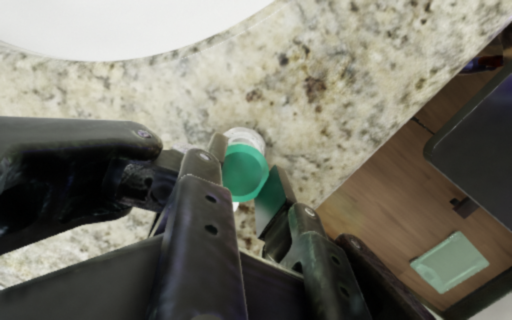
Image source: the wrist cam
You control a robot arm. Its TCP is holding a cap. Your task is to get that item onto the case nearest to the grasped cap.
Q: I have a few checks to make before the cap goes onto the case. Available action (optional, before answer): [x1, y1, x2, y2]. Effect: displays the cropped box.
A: [190, 100, 310, 220]
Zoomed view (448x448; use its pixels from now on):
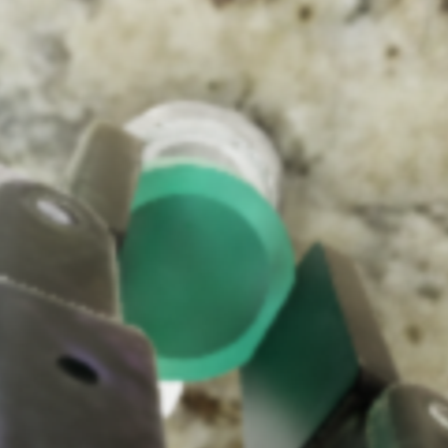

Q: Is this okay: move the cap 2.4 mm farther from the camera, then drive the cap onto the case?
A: No. That move goes the wrong way. Swing the cap's tail end 5° left and 9° farther from the camera, pivoting on its leading end. Move the cap 2.4 mm closer to the camera. Then slide it straight on.

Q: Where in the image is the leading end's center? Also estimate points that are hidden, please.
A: (180, 260)

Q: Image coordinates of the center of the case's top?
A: (190, 209)

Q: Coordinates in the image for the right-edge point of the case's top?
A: (273, 221)

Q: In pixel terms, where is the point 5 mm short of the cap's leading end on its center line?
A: (182, 270)

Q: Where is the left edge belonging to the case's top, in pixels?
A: (105, 197)

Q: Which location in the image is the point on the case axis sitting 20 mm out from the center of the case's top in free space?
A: (183, 259)

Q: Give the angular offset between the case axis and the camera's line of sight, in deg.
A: 20°

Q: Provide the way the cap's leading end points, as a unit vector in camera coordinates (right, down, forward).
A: [-0.12, -0.23, 0.97]

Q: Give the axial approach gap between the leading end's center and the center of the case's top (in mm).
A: 15.0 mm

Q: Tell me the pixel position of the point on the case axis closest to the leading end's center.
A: (185, 245)

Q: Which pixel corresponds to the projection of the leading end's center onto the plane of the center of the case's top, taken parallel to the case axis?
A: (185, 223)

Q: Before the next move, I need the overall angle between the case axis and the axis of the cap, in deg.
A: 10°
